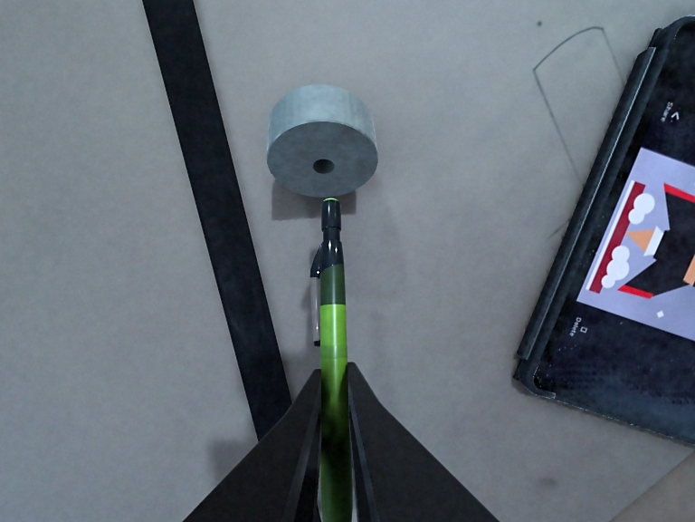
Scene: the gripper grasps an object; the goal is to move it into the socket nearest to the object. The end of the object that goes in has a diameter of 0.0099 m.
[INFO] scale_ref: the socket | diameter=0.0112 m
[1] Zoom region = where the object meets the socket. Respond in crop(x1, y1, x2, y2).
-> crop(250, 130, 400, 280)
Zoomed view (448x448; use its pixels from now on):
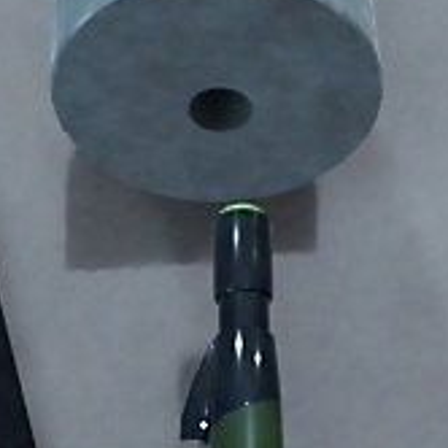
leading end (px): (241, 213)
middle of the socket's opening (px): (220, 110)
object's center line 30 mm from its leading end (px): (245, 383)
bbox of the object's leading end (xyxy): [217, 200, 265, 225]
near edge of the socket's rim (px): (219, 87)
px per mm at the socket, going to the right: 5.8
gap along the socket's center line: 19.4 mm
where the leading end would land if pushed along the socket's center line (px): (236, 118)

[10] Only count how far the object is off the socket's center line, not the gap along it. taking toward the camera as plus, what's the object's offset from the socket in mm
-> -2.1 mm

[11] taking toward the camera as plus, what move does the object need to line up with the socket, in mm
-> +2.1 mm

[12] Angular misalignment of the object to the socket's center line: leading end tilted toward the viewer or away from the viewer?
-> toward

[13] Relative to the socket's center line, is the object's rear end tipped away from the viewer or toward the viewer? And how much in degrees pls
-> away, 3 degrees

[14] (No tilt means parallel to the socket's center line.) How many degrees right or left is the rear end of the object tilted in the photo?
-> 2° left.

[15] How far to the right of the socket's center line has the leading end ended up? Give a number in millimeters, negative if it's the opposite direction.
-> 2.7

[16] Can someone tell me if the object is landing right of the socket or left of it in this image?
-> It's landing right of it.
